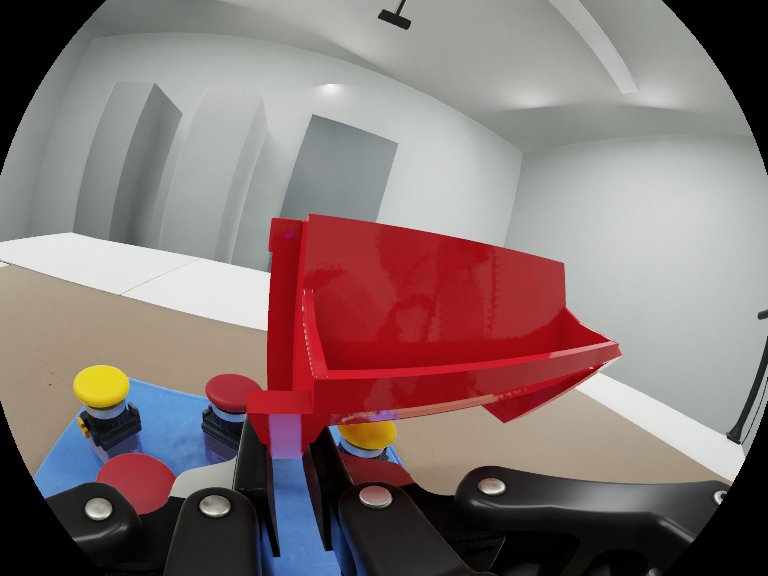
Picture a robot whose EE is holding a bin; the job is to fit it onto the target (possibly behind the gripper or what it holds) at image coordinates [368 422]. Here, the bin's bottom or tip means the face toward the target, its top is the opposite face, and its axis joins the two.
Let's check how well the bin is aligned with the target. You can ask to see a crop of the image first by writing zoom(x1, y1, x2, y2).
zoom(180, 176, 580, 576)
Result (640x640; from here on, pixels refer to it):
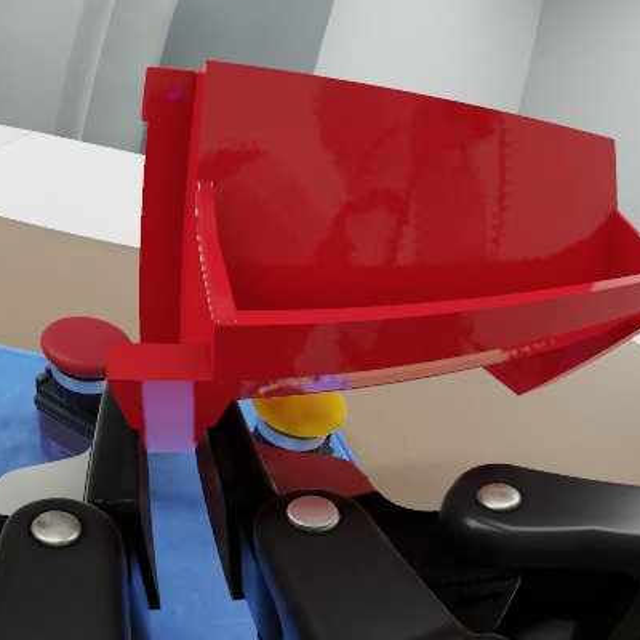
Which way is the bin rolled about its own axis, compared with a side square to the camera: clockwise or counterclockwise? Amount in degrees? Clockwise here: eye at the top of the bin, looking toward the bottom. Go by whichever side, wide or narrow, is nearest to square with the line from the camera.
20° counterclockwise
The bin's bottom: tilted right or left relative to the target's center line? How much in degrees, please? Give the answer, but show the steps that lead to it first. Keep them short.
Bottom at [299, 309]
50 mm back along its center line: [315, 175]
If it were straight, that would be at [335, 179]
The difference has a component of 20.6 px left
At about 2.93 px/mm, that's 20.6 / 2.93 = 7.0 mm
Its top leans asin(7.0 / 50) = 8° that way, so its bottom points right
Answer: 8° right
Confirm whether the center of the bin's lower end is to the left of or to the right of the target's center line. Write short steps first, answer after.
Bottom at [299, 309], target at [301, 394]
Gap along the axis ≈ 37.5 mm
Pushed straight on, it lands at [276, 388]
Its miss has a component of 25.7 px left
Scale that way ≈ 2.5 px/mm
Offset = 25.7 / 2.5 = 10.3 mm
Answer: left
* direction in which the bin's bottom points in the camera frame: [-0.13, 0.98, 0.13]
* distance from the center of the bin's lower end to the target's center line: 10.3 mm
